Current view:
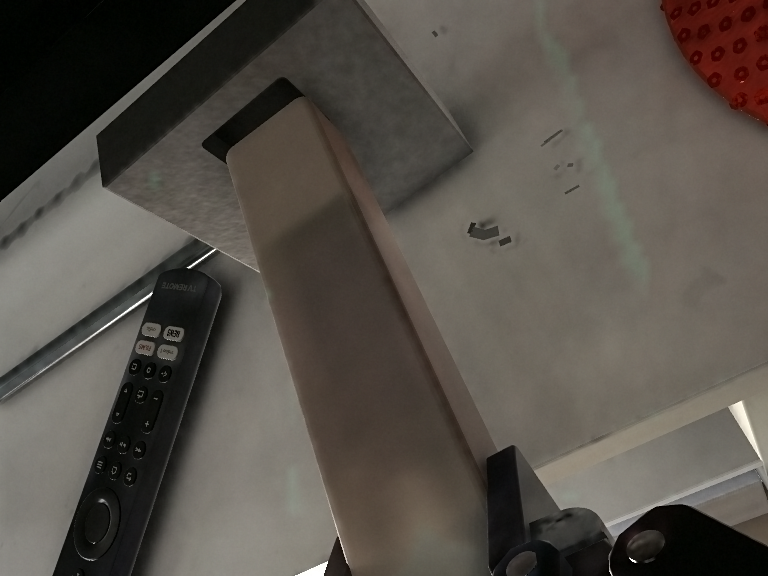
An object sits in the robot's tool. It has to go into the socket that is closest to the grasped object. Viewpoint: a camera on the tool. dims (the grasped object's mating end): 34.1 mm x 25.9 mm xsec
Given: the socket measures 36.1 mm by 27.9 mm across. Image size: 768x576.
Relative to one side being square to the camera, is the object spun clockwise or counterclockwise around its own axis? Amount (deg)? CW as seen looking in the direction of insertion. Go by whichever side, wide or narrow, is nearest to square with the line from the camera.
Counterclockwise, 21°

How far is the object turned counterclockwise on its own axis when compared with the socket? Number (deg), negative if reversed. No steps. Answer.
-3

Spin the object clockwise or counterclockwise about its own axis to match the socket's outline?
Counterclockwise

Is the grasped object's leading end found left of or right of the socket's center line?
Right

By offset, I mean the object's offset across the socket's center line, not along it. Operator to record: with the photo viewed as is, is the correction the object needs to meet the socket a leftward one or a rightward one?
Leftward

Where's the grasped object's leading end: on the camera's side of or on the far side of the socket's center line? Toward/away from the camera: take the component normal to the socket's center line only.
Far side

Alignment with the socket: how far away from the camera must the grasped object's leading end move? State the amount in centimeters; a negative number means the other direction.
-0.30

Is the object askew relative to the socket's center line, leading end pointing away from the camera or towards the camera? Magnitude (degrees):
Away, 1°
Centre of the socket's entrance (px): (268, 134)
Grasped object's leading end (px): (286, 144)
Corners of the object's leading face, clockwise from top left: (223, 150), (301, 91), (344, 138), (272, 190)
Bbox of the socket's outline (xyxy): [198, 74, 334, 185]
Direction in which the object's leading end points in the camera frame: [-0.32, -0.76, 0.57]
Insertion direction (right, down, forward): [-0.33, -0.77, 0.55]

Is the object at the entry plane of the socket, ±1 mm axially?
No
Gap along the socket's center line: 0.40 cm
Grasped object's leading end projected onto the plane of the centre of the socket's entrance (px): (283, 136)
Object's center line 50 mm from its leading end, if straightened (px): (327, 255)
